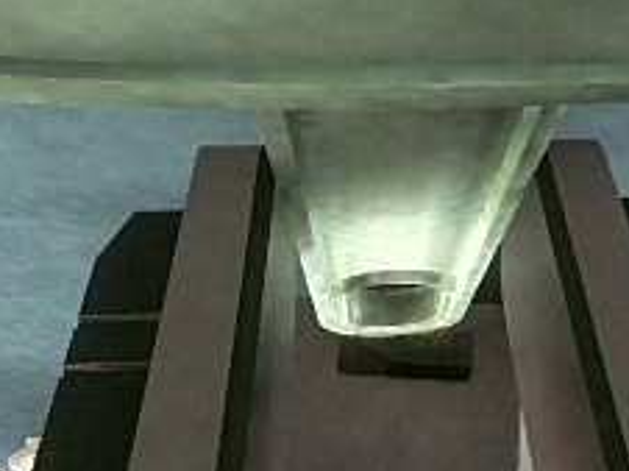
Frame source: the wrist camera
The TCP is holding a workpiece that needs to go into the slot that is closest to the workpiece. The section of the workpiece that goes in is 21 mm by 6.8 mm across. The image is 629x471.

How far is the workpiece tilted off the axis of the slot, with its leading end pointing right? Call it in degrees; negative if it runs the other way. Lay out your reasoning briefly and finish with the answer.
Leading end at x=389, y=314
50 mm back along its center line: x=401, y=200
If it were straight, that would be at x=290, y=204
The difference has a component of 107.7 px right
At about 9.95 px/mm, that's 107.7 / 9.95 = 10.8 mm
Its back end leans asin(10.8 / 50) = 12° that way, so its leading end points left
So: -12

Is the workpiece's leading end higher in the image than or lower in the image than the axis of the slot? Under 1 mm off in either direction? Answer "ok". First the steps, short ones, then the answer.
Leading end at x=389, y=314, slot at x=405, y=352
Gap along the axis ≈ 12.6 mm
Pushed straight in, it lands at x=404, y=331
Its miss has a component of 21.8 px up in the image
Scale that way ≈ 6.21 px/mm
Offset = 21.8 / 6.21 = 3.5 mm
So: Higher

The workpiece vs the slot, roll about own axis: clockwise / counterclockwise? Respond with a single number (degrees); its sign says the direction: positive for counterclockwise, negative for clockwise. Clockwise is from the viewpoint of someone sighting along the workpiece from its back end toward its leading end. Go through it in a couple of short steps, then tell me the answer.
Across its leading end, its midline runs from x=354, y=316 to x=424, y=312
Matched to the slot, that would run from x=355, y=311 to x=424, y=317
So it's rolled about 8° counterclockwise
So: 8

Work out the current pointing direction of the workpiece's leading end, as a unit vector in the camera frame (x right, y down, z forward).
[-0.12, 0.43, 0.90]

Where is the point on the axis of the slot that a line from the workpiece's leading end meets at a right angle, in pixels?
x=390, y=338
